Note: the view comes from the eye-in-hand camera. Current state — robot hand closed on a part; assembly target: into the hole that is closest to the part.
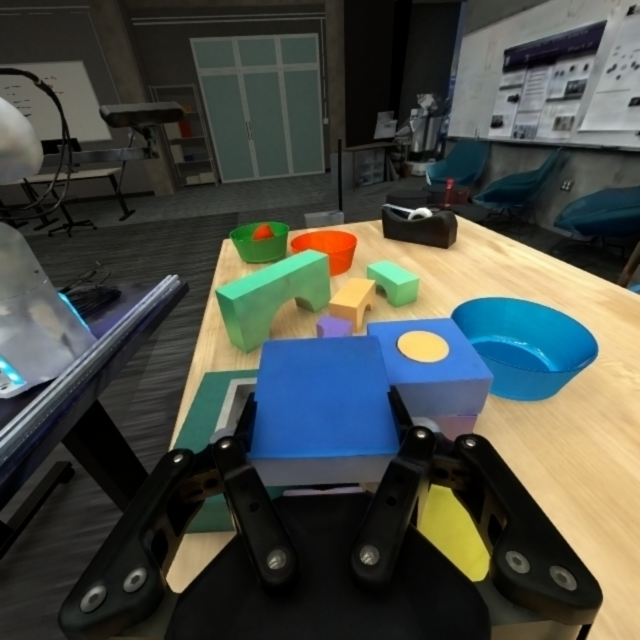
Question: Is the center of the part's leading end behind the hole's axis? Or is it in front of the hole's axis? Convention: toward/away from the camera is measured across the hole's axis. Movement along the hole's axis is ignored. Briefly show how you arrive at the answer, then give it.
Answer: Bottom at [324, 420], hole at [278, 420]
Gap along the axis ≈ 27.4 mm
Pushed straight in, it lands at [326, 445]
Its miss has a component of 34.6 px toward the viewer
Scale that way ≈ 1.18 px/mm
Offset = 34.6 / 1.18 = 29.3 mm
Answer: in front
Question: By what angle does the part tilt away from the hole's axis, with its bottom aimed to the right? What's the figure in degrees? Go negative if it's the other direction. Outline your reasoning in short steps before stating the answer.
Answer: Bottom at [324, 420]
30 mm back along its center line: [322, 393]
If it were straight, that would be at [321, 387]
The difference has a component of 0.7 px to the left
At about 1.72 px/mm, that's 0.7 / 1.72 = 0.4 mm
Its upper end leans asin(0.4 / 30) = 1° that way, so its bottom points to the right
Answer: 1
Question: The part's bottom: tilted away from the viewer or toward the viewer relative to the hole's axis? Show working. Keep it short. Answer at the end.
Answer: If it were straight, the part would be seen about 38° from end-on
It's seen about 29° from end-on
Its upper end leans 38 - 29 = 9° toward the viewer, so its bottom points away from the viewer
Answer: away
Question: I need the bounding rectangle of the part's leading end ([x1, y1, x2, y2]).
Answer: [259, 369, 395, 487]
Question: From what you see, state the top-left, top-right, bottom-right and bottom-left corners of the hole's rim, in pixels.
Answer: [237, 384], [329, 378], [335, 469], [211, 477]
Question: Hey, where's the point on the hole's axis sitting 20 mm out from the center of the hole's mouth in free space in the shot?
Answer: [274, 402]
